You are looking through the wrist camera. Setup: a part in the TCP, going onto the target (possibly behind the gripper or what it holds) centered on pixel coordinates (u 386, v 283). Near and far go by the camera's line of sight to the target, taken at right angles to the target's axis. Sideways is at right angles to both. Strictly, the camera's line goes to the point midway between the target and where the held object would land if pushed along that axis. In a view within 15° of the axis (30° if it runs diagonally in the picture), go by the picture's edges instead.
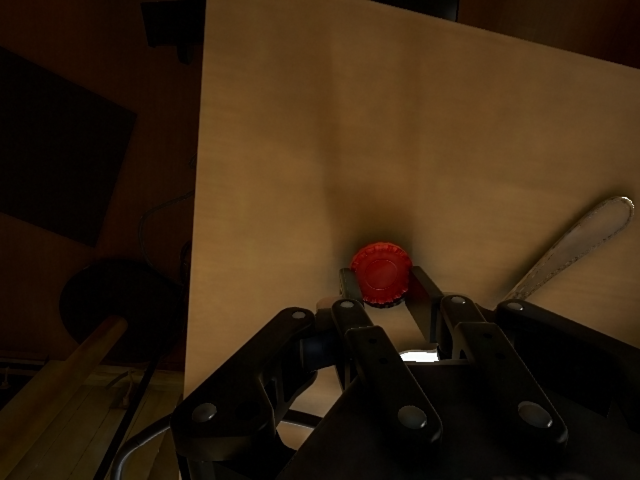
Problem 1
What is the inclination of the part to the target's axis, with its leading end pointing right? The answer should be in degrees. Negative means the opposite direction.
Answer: 0.1

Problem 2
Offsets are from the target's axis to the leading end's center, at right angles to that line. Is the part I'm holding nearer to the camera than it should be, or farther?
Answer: It's nearer than it should be.

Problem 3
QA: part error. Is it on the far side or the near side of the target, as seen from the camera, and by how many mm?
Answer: Near side, 10 mm

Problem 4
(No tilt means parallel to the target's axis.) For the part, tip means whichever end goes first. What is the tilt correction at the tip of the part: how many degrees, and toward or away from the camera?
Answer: 3.5° toward the camera
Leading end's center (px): [379, 271]
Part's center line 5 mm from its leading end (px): [381, 275]
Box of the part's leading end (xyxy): [348, 241, 410, 299]
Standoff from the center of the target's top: 3 mm
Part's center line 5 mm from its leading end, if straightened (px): [382, 275]
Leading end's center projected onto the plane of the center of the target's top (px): [378, 268]
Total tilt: 3.5 degrees
